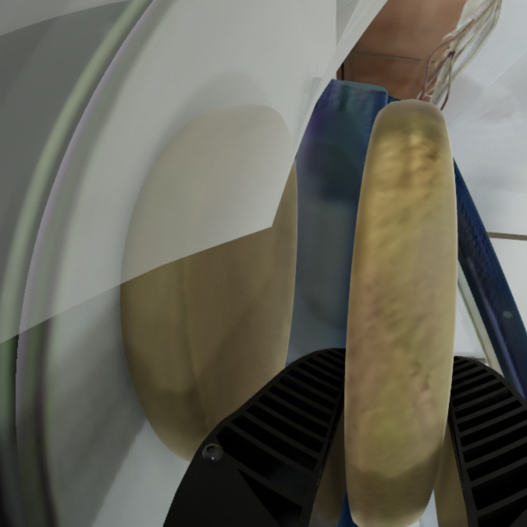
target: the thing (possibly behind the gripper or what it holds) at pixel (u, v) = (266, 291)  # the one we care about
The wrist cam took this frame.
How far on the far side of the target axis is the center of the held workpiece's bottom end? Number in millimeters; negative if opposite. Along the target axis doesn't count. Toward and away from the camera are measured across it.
-20.4

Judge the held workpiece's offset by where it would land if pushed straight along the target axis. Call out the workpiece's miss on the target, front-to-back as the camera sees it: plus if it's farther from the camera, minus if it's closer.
-20.4 mm

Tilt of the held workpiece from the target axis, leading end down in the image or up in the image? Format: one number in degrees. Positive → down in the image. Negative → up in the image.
0

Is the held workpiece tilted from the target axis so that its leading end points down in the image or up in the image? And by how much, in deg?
0°

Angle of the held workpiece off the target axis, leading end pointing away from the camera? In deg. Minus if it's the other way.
6

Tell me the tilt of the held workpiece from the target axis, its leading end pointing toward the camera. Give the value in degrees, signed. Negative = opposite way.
-6

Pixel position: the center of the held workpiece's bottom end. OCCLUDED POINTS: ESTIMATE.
[373, 315]

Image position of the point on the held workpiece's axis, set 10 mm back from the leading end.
[401, 317]

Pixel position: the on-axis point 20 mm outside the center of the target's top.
[313, 296]

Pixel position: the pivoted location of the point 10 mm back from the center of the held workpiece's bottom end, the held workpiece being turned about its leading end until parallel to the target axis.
[401, 317]

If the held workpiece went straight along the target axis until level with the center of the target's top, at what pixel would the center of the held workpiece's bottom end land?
[251, 303]

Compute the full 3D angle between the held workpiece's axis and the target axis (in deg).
6
